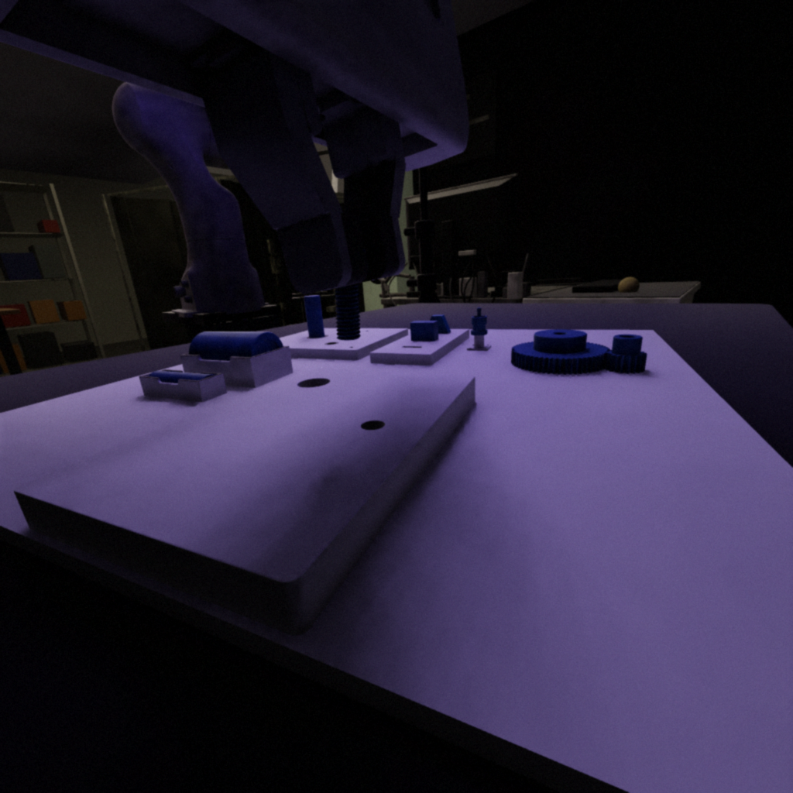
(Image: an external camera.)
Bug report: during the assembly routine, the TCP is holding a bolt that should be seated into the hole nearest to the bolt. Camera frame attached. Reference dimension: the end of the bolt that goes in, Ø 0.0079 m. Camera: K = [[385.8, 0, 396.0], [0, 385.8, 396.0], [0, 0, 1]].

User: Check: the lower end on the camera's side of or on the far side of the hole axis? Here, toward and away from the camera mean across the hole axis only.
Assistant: Camera's side
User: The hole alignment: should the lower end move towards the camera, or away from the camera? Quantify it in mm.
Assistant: Away, 4.8 mm
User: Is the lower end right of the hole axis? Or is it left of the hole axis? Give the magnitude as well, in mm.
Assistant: Left, 5.6 mm
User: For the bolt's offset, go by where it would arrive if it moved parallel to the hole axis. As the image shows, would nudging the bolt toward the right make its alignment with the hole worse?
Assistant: No
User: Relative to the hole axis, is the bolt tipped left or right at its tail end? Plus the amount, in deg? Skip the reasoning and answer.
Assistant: Right, 4°
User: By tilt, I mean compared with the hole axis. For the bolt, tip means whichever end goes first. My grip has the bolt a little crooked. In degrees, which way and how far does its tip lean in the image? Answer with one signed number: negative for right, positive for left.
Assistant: 4°
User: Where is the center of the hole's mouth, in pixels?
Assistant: (372, 424)
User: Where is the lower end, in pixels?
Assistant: (348, 337)
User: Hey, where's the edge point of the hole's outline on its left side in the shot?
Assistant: (360, 426)
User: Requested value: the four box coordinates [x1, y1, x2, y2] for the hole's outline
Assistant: [361, 420, 384, 429]
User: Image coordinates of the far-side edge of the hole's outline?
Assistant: (372, 420)
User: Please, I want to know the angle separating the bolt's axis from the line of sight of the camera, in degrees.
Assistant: 77°
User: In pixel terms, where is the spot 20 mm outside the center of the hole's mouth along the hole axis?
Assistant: (368, 373)
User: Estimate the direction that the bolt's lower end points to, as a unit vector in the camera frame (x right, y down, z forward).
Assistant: [-0.01, 0.93, 0.37]
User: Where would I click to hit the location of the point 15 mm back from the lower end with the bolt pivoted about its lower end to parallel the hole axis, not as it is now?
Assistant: (344, 291)
